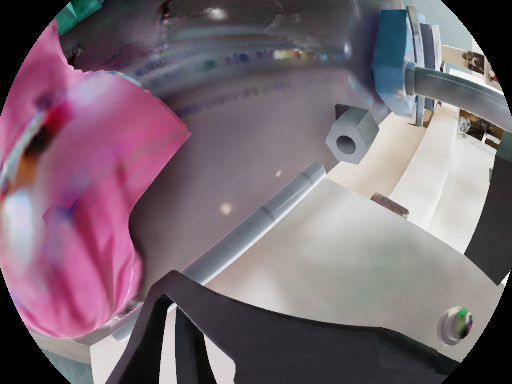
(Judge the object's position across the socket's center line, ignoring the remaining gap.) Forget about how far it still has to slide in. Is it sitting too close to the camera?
No
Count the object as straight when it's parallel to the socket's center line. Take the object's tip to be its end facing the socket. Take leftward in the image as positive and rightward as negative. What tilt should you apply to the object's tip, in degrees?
4°
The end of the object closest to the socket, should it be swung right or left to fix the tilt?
It should be swung left.
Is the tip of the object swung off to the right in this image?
Yes.
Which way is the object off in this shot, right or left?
It's off to the left.
